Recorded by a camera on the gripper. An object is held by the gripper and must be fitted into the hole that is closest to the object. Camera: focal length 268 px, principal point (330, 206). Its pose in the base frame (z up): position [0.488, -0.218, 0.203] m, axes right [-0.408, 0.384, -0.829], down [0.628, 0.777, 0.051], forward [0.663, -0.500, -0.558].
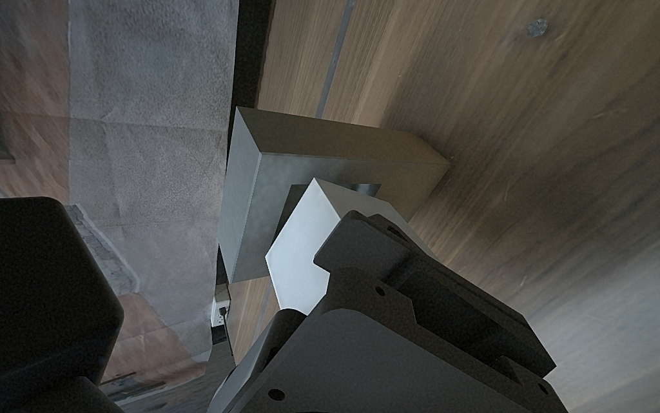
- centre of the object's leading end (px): (329, 228)
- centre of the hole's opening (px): (323, 222)
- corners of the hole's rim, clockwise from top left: (291, 184), (382, 183), (345, 246), (265, 260)
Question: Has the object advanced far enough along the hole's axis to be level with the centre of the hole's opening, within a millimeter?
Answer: no
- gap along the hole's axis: 10.6 mm
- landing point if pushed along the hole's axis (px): (322, 217)
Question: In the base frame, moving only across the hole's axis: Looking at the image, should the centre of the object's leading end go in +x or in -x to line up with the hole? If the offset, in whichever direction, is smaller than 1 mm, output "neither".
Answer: +x
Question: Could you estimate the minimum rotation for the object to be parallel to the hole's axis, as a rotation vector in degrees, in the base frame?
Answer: [-5, -1, -5]
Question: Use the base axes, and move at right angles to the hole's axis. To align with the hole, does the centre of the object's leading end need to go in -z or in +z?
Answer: -z
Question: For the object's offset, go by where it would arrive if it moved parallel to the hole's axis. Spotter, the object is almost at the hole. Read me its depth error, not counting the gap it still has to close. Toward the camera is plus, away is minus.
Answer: +5.7 mm
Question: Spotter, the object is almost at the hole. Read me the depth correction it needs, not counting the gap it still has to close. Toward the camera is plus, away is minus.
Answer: -5.7 mm
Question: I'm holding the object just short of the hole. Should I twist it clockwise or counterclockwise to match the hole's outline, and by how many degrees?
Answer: Counterclockwise, 14 degrees.
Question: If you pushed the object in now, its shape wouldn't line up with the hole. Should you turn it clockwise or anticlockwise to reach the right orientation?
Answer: Turn it anticlockwise.
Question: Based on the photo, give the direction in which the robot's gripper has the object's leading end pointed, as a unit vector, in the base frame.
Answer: [0.23, -0.97, -0.10]
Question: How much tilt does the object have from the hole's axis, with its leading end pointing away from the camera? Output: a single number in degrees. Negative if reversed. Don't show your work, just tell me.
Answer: 7
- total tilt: 7°
